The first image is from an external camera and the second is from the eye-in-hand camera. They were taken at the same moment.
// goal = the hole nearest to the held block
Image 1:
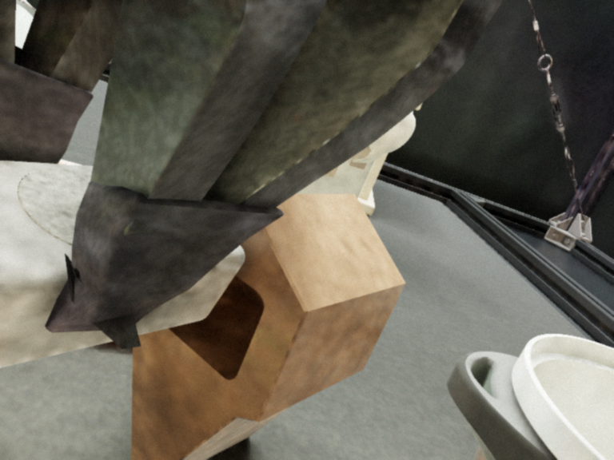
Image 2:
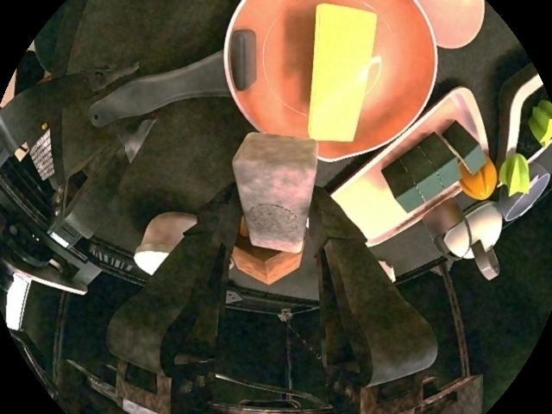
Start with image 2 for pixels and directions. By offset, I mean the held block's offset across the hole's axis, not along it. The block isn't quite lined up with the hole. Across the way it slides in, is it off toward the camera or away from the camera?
toward
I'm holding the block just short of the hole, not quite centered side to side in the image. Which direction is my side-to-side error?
Rightward.
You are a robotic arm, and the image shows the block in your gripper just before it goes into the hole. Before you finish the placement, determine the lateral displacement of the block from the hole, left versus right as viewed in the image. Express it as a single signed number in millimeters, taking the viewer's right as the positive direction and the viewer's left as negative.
+7.8 mm
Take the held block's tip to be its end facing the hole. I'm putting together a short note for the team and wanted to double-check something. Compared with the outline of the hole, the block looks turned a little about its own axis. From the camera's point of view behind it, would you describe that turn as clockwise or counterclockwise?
Clockwise
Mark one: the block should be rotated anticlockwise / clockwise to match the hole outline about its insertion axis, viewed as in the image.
anticlockwise
